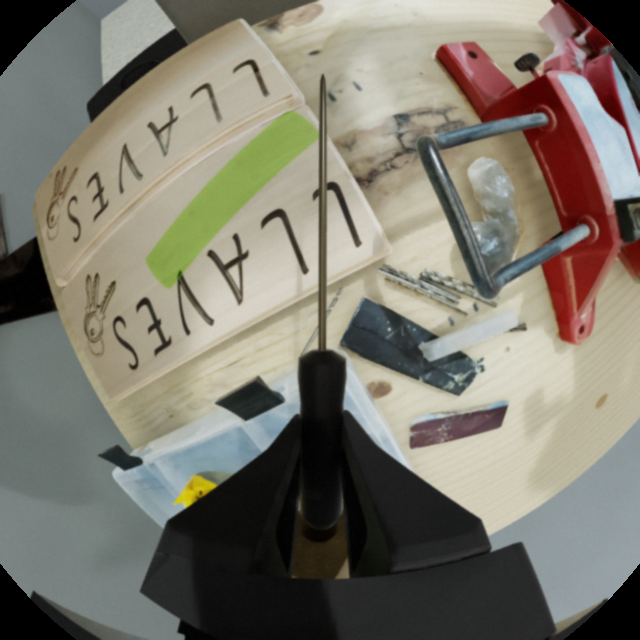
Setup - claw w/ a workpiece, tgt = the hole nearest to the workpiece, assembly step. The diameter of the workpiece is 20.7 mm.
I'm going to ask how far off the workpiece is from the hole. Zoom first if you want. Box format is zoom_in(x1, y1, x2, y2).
zoom_in(220, 380, 460, 620)
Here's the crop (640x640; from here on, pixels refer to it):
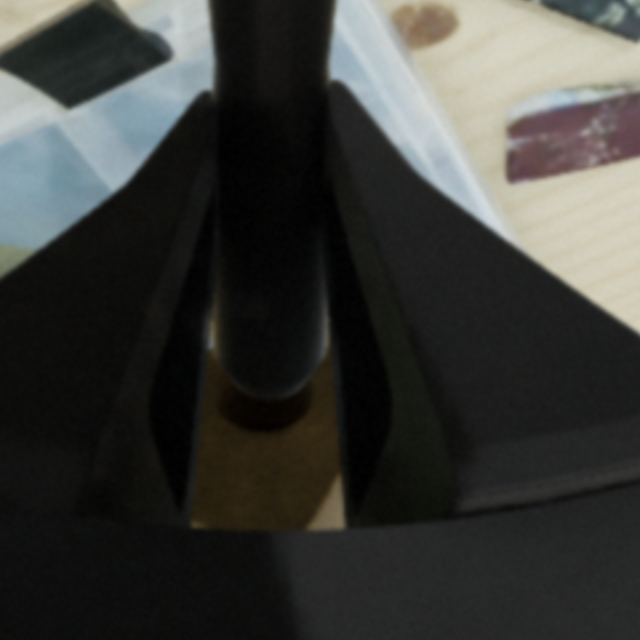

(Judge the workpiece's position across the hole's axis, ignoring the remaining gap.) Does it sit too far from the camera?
No.

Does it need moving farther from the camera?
Yes.

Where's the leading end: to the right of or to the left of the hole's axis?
right

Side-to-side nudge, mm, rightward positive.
-1.4 mm

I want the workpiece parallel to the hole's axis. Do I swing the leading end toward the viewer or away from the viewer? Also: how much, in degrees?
away, 4.6°

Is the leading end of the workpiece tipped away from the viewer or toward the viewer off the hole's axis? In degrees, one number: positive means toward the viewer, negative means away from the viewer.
4.6

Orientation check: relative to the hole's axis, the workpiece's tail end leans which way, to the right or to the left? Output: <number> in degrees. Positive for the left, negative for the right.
-1.5

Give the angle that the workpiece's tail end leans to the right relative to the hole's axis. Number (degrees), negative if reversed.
1.5
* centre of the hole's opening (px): (263, 393)
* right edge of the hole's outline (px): (314, 390)
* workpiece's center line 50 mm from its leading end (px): (270, 167)
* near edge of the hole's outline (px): (265, 432)
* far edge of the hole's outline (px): (262, 356)
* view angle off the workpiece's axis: 41.0°
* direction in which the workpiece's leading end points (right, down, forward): [0.00, 0.99, 0.13]
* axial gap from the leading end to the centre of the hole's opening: 22.8 mm
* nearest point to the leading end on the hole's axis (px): (260, 332)
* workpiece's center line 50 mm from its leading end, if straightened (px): (262, 182)
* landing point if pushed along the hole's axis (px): (271, 432)
